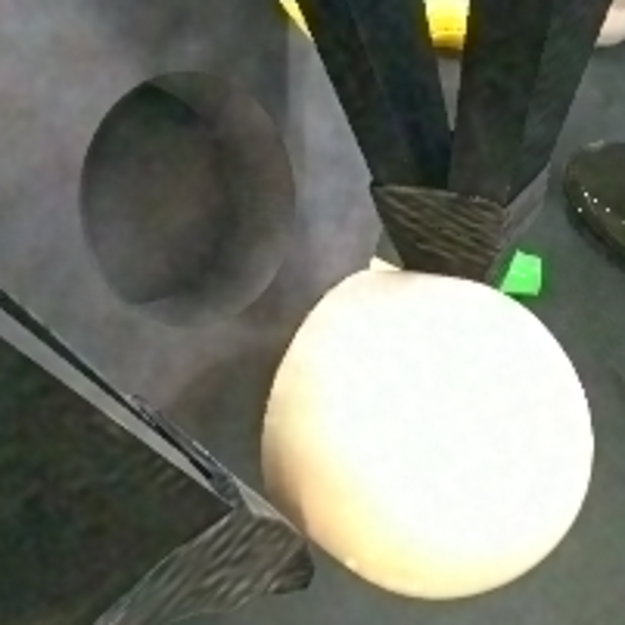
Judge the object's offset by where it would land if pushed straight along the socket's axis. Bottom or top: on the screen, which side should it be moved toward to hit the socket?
top
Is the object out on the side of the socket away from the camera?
Yes
